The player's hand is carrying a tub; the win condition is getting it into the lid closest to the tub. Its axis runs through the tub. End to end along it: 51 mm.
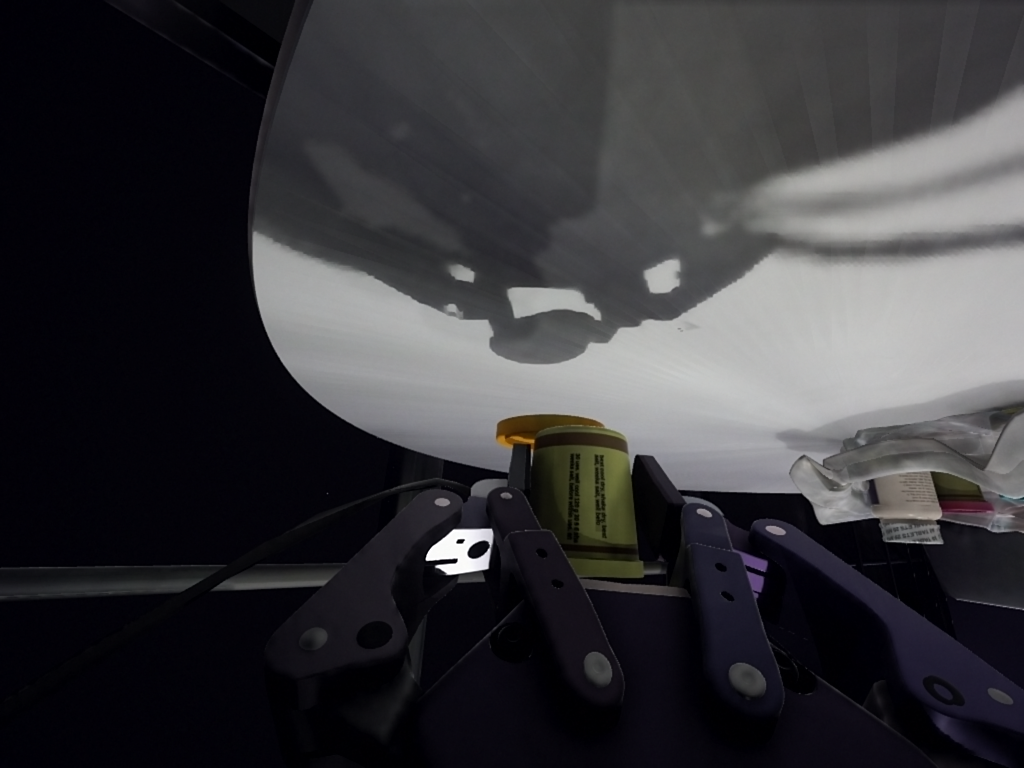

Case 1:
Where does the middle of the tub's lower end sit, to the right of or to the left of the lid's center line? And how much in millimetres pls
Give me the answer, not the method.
13.1 mm right
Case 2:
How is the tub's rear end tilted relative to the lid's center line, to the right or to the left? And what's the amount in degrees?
0°
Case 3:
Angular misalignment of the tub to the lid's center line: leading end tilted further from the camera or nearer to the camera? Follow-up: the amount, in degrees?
2° further
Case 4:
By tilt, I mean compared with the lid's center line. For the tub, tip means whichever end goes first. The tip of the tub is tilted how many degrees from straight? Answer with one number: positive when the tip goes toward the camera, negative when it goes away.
-2°
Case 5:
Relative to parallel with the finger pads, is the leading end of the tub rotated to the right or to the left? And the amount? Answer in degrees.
1° left
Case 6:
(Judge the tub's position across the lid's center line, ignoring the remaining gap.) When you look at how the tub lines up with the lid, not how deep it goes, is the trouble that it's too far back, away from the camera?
No
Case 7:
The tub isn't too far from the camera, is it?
No, it isn't.
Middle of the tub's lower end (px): (580, 436)
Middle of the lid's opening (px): (550, 443)
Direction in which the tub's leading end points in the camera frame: [0.07, -0.93, 0.36]
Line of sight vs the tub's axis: 76°
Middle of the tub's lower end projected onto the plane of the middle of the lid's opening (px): (580, 434)
